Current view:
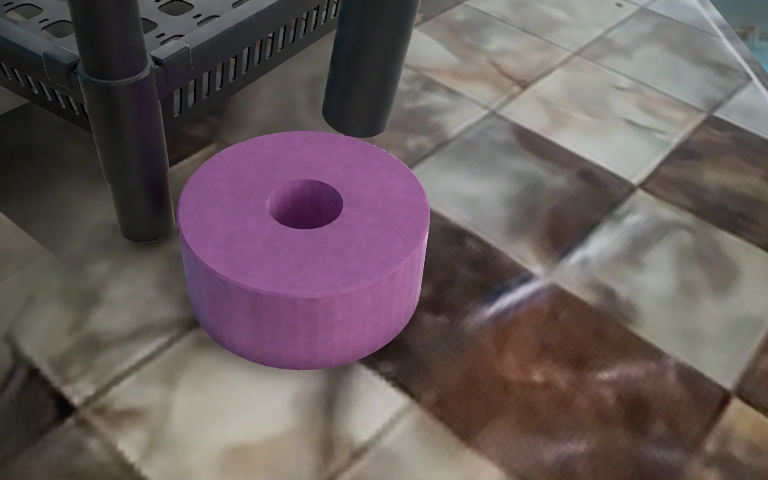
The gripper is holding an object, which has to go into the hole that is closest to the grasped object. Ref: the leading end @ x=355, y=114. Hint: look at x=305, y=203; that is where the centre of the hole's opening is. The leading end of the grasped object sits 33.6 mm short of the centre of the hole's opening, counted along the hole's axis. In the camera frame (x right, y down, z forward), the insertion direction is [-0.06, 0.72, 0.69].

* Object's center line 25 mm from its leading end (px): x=373, y=33
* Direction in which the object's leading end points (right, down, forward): [-0.20, 0.65, 0.74]
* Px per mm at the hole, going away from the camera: 2.3
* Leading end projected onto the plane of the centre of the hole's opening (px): x=351, y=212

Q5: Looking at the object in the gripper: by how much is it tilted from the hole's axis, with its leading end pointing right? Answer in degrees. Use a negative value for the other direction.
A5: -8

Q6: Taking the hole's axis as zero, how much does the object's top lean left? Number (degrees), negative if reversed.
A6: -8

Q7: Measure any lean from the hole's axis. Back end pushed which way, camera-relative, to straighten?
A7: Away from the camera.

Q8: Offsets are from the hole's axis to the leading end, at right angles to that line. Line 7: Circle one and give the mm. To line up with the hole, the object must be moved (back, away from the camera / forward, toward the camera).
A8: Back, away from the camera, 4 mm

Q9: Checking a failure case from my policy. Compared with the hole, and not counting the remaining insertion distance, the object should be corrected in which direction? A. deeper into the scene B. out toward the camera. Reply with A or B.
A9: A
